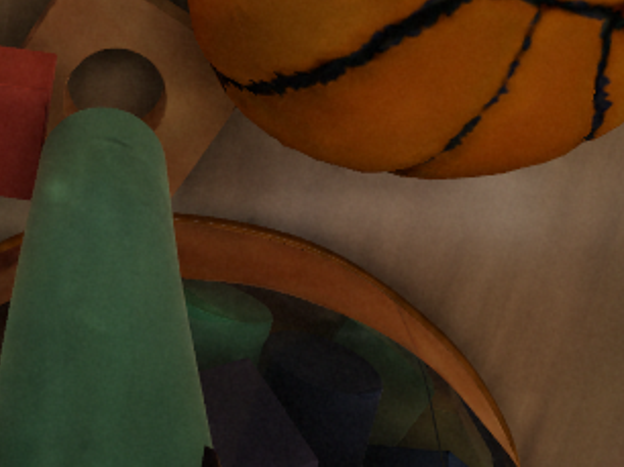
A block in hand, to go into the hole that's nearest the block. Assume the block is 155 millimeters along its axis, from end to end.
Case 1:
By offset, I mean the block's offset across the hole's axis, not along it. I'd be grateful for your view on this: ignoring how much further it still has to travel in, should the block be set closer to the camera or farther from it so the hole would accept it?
farther
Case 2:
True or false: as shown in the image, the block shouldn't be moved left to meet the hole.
True
